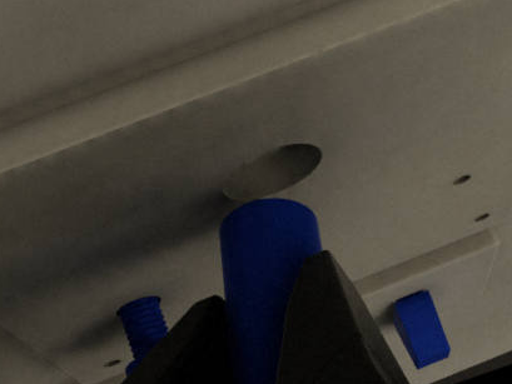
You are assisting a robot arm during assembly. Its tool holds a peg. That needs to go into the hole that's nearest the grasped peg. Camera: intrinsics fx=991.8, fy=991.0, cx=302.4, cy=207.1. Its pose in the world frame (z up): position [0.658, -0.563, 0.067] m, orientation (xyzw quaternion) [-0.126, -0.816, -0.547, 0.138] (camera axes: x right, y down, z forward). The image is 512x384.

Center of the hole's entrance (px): (273, 173)
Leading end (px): (268, 227)
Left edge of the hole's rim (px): (224, 193)
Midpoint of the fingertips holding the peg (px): (281, 286)
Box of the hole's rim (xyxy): [223, 144, 321, 200]
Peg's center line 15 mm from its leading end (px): (278, 304)
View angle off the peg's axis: 53°
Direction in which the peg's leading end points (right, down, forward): [-0.12, -0.78, 0.62]
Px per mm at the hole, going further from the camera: 2.4
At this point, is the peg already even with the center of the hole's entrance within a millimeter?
No
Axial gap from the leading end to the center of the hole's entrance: 8 mm
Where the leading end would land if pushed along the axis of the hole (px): (251, 186)
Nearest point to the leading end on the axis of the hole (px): (290, 214)
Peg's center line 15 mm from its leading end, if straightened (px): (301, 309)
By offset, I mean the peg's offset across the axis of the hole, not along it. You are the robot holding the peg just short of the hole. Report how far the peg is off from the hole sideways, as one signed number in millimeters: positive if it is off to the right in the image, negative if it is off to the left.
-4 mm
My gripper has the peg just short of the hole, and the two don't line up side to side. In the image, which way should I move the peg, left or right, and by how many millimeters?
Right, 4 mm
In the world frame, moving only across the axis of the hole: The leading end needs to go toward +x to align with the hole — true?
No
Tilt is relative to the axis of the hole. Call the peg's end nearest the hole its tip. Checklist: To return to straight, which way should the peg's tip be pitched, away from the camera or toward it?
The tip should be pitched 17° toward the camera.
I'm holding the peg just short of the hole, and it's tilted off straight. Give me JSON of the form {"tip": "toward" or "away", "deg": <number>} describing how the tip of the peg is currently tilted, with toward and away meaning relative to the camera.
{"tip": "away", "deg": 17}
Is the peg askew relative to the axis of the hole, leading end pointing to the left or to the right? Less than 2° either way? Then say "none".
Right
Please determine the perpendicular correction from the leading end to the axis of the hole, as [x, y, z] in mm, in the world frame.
[-4.0, -2.0, 0.0]
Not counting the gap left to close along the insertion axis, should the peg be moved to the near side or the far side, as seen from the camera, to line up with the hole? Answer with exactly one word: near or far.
near
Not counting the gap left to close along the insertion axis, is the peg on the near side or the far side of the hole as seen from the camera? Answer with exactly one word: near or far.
far
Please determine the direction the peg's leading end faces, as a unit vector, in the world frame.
[-0.22, 0.28, -0.94]
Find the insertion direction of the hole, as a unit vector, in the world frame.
[0.00, 0.00, -1.00]
